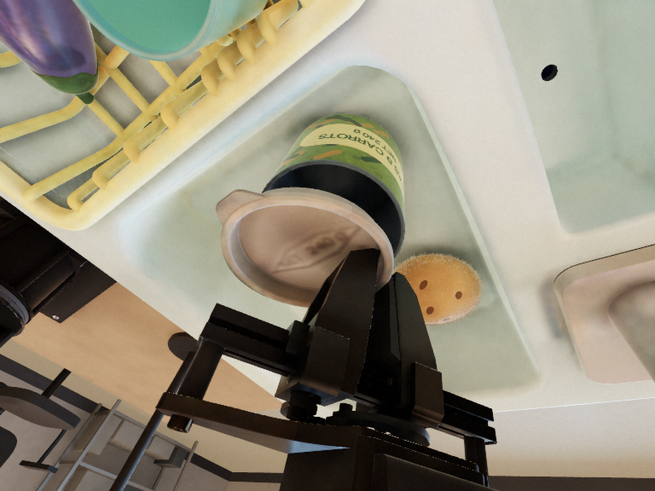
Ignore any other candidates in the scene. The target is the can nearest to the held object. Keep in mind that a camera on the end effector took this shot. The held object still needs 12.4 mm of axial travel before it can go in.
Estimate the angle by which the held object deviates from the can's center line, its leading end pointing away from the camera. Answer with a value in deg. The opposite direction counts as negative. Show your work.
Leading end at (309, 246)
10 mm back along its center line: (305, 266)
If it were straight, that would be at (303, 263)
The difference has a component of 2.5 px away from the camera
At about 1.89 px/mm, that's 2.5 / 1.89 = 1.3 mm
Its tail end leans asin(1.3 / 10) = 7° that way, so its leading end points towards the camera
Final answer: -7

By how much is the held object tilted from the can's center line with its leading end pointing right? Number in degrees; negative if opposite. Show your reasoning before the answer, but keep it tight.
Leading end at (309, 246)
10 mm back along its center line: (305, 266)
If it were straight, that would be at (303, 263)
The difference has a component of 2.8 px right
At about 2.69 px/mm, that's 2.8 / 2.69 = 1.0 mm
Its tail end leans asin(1.0 / 10) = 6° that way, so its leading end points left
Final answer: -6

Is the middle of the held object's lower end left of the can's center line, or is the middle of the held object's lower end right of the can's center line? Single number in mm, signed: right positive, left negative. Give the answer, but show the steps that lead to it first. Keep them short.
Leading end at (309, 246), can at (328, 230)
Gap along the axis ≈ 12.4 mm
Pushed straight in, it lands at (315, 227)
Its miss has a component of 12.8 px left
Scale that way ≈ 2.35 px/mm
Offset = 12.8 / 2.35 = 5.4 mm
Final answer: -5.4
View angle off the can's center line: 38°
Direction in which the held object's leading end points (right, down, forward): [0.10, -0.75, 0.66]
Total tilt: 10°
